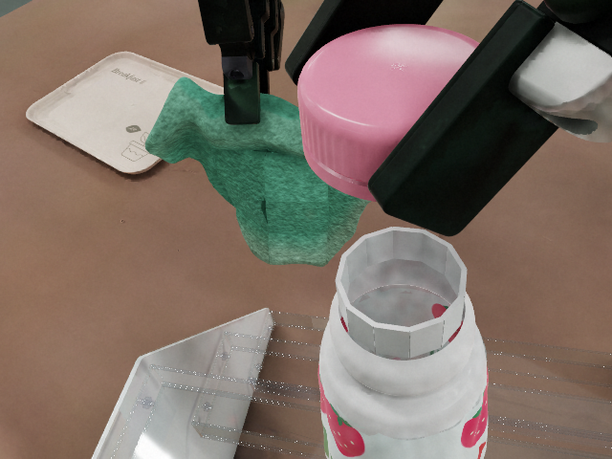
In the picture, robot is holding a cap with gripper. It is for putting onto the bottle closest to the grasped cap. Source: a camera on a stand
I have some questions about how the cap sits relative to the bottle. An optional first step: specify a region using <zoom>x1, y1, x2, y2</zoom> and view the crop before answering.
<zoom>200, 30, 580, 410</zoom>
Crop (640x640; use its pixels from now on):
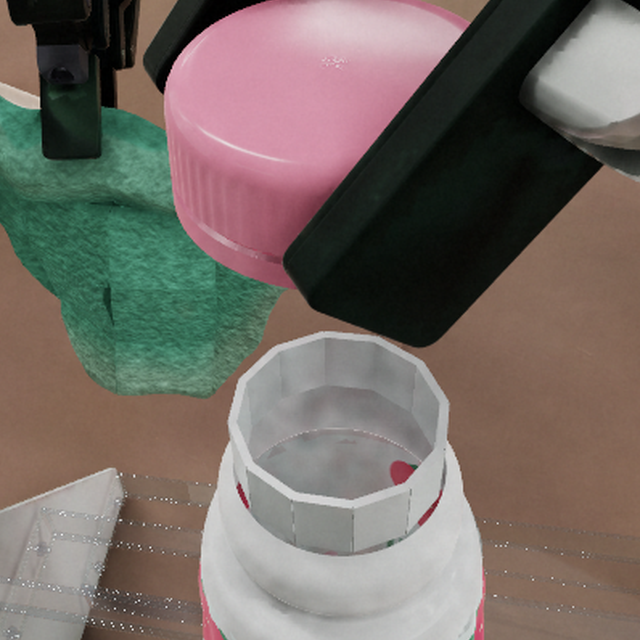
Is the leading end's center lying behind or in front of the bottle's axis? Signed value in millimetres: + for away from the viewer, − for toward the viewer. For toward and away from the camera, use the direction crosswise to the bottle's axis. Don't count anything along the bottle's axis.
5.1
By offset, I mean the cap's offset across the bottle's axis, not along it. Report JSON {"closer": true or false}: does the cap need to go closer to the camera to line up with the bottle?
{"closer": true}
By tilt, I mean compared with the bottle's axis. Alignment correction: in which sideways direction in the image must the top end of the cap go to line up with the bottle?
Left
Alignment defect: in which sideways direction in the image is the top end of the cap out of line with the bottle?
Right
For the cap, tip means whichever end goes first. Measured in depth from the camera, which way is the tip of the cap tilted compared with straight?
Toward the camera
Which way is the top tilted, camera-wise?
Away from the camera.
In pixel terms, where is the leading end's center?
[330, 180]
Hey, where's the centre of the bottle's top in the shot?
[337, 412]
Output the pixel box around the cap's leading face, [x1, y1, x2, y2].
[173, 92, 496, 291]
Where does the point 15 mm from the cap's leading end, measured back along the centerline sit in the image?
[334, 76]
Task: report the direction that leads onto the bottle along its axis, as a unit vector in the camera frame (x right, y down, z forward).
[0.13, 0.66, 0.74]
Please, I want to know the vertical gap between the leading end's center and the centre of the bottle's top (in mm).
42.5 mm
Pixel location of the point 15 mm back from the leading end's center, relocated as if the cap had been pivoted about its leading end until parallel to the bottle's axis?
[329, 78]
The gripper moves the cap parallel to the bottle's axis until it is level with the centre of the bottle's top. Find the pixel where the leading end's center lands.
[332, 386]
